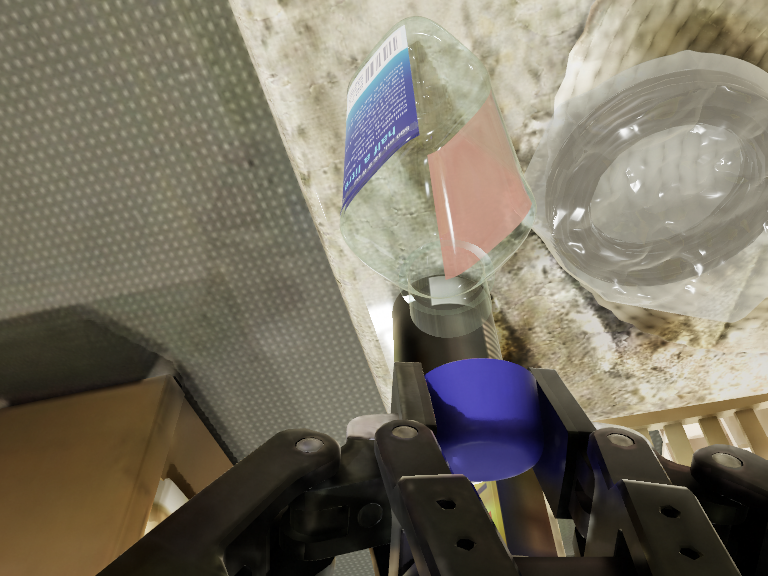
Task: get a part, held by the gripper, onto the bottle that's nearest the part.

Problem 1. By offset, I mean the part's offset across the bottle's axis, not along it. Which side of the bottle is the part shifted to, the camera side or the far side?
The camera side, 5.9 mm.
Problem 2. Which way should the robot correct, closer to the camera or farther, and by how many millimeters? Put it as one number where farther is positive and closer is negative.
+5.9 mm
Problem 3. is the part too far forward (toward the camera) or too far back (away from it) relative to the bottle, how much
too far forward, 5.9 mm
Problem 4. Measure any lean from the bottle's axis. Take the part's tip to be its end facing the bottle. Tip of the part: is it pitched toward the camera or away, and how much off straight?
Toward, 10°
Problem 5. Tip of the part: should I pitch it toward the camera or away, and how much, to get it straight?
Away, 10°
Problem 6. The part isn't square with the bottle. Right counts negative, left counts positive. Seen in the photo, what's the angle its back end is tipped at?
4°
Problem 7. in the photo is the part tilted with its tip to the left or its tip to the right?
right
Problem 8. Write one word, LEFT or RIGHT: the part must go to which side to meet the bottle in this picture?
LEFT
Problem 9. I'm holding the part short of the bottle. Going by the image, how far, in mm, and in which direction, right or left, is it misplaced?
3.4 mm, right
